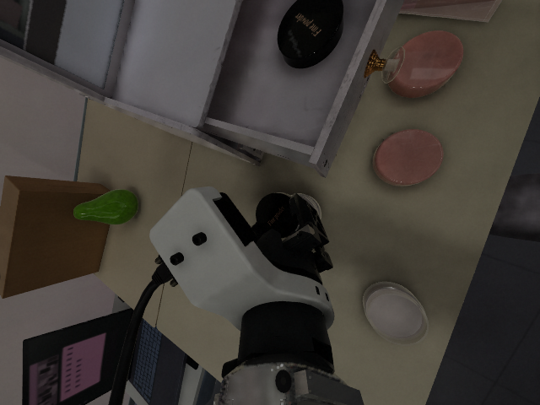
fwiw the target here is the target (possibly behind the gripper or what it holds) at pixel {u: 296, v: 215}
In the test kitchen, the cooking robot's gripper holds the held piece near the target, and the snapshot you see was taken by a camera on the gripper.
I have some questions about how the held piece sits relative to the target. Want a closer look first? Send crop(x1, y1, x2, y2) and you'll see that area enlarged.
crop(230, 140, 360, 270)
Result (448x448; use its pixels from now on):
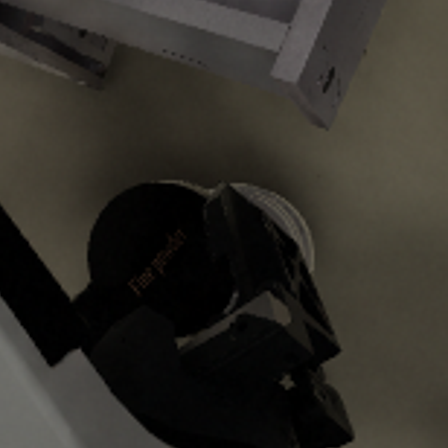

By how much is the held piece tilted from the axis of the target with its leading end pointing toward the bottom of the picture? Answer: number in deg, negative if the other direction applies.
-6

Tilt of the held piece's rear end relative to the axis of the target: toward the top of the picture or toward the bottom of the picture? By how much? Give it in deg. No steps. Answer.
6° down

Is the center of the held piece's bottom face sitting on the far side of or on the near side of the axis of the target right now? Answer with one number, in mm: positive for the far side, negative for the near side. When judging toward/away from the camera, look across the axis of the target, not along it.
18.6

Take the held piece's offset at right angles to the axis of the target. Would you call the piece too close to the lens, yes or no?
No

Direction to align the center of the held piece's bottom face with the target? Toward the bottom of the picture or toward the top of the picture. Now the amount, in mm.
5.0 mm down

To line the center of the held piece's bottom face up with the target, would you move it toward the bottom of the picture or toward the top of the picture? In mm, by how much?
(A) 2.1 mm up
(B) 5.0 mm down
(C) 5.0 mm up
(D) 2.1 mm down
B
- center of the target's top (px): [228, 258]
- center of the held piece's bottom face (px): [169, 255]
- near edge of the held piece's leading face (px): [242, 240]
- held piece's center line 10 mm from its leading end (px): [160, 261]
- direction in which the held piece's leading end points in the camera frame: [0.36, -0.10, 0.93]
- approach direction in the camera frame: [0.38, 0.01, 0.93]
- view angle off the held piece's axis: 20°
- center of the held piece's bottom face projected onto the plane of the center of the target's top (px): [175, 254]
